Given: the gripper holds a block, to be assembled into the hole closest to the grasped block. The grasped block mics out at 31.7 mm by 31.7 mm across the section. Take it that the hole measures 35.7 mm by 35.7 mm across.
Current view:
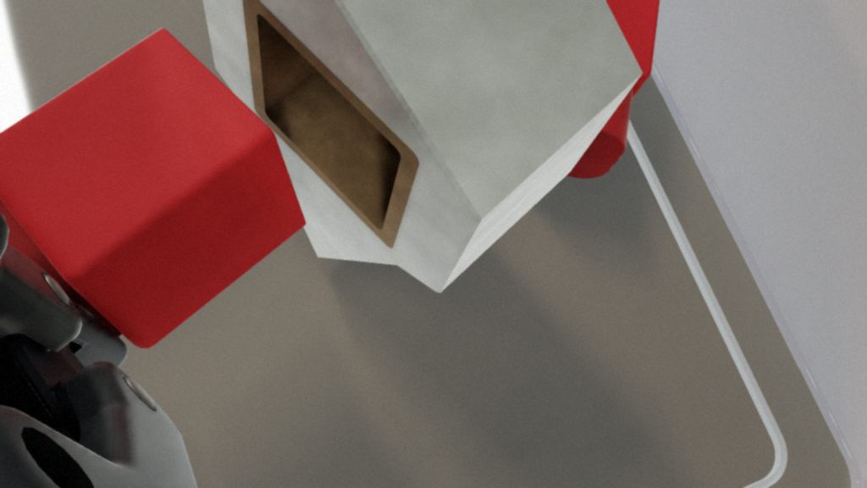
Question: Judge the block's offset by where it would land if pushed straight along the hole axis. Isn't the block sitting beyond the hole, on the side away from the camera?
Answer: Yes
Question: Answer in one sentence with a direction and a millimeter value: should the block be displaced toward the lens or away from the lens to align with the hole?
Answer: It should be displaced 3.3 mm toward the lens.
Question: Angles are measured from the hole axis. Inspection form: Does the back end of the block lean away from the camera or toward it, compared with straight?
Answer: The back end leans 3° away from the camera.
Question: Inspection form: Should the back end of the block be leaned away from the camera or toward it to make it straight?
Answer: The back end should be leaned 3° toward the camera.
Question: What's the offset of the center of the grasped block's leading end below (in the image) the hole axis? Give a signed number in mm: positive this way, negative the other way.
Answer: -9.5
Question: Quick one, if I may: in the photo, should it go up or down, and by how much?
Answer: Down, 9.5 mm
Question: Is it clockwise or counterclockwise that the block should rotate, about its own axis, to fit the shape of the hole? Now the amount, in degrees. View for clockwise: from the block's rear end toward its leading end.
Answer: clockwise, 12 degrees
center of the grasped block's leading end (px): (238, 130)
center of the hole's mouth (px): (324, 131)
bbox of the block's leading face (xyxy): [160, 23, 308, 226]
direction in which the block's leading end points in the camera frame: [0.72, -0.62, 0.30]
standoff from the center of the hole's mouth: 12.1 mm
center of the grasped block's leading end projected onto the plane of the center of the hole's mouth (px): (288, 94)
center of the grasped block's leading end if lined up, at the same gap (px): (275, 169)
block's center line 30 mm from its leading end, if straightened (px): (100, 232)
